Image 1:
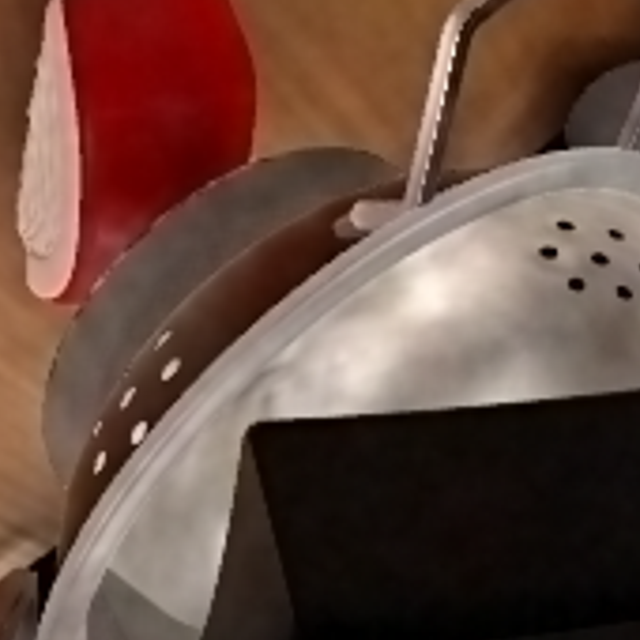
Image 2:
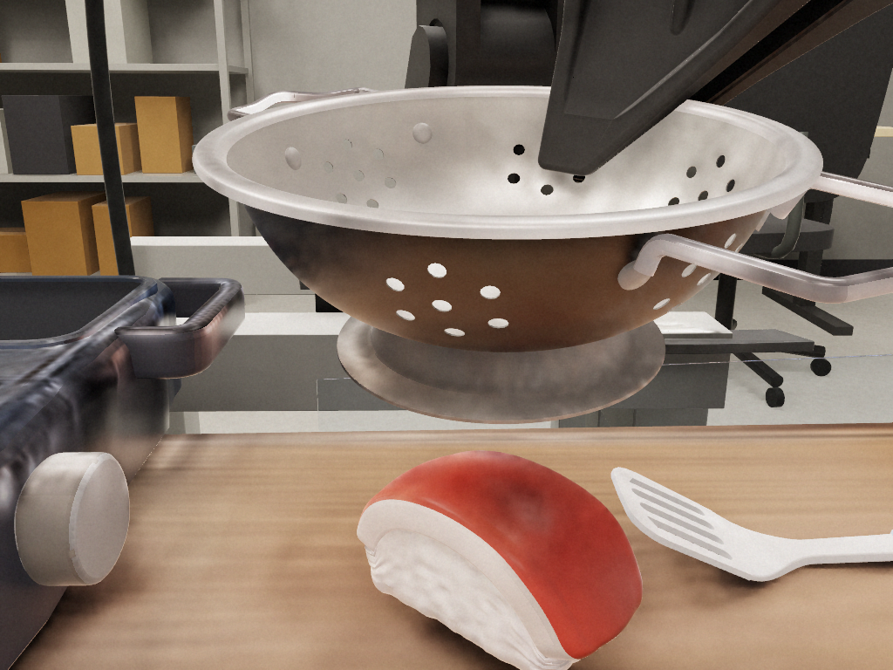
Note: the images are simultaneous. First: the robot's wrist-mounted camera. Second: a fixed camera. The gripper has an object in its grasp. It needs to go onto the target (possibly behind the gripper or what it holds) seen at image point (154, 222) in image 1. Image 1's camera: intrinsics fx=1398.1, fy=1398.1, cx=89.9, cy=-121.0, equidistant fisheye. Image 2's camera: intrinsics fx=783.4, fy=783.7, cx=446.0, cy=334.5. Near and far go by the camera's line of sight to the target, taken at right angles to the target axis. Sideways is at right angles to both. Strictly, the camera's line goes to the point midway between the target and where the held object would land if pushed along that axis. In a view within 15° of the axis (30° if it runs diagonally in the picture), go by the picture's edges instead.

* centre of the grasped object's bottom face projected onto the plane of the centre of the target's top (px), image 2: (495, 475)
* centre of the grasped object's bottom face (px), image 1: (248, 344)
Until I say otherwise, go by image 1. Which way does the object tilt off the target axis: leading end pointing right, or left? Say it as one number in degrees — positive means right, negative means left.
-9
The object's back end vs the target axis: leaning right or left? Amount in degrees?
right, 9 degrees
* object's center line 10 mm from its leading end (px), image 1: (290, 388)
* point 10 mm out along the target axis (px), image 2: (496, 424)
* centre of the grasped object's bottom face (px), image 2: (498, 338)
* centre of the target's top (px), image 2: (494, 470)
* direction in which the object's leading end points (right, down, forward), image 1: [-0.46, -0.33, 0.82]
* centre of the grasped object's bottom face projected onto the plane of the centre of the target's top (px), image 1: (167, 213)
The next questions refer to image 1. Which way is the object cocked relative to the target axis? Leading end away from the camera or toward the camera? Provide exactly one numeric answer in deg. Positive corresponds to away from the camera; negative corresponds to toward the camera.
1
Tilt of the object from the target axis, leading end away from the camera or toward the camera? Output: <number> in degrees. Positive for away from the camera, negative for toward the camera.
1
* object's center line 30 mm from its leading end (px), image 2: (501, 181)
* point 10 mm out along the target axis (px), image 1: (180, 266)
